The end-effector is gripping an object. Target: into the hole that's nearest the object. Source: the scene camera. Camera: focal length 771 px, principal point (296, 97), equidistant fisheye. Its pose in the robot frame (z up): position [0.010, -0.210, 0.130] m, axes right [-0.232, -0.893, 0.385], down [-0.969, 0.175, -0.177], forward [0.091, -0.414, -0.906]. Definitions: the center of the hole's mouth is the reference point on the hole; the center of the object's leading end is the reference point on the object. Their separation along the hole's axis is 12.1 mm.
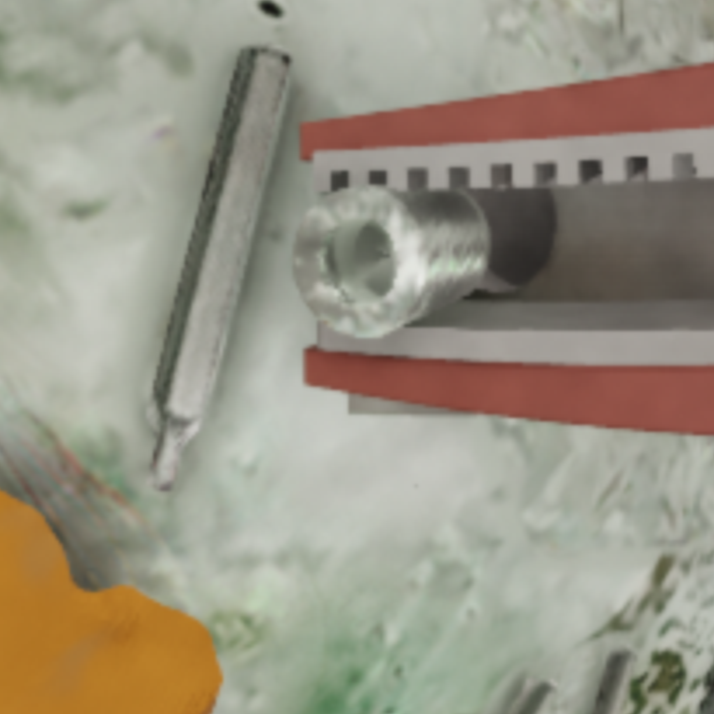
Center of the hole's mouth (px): (496, 222)
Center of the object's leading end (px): (440, 243)
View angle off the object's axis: 17°
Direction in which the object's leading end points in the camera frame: [0.46, 0.11, 0.88]
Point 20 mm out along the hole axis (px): (433, 213)
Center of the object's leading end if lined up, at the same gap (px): (461, 217)
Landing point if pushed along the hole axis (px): (478, 246)
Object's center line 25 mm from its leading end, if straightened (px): (327, 236)
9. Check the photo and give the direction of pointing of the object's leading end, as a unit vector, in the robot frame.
[-0.13, -0.76, -0.64]
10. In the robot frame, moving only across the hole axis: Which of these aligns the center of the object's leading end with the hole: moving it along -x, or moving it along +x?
+x
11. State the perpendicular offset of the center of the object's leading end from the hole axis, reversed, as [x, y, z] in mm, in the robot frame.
[2.6, -2.2, 2.2]
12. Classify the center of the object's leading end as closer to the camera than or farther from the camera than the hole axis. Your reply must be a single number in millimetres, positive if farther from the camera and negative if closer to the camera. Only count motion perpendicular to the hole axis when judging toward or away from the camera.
2.3
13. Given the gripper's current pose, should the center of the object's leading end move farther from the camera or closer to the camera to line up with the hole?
Closer
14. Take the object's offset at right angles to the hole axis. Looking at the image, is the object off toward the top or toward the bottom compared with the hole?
It's off toward the bottom of the image.
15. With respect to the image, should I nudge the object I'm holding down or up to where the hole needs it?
up
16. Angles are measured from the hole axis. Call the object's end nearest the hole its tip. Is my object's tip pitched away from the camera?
Yes.
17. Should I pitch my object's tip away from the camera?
No.
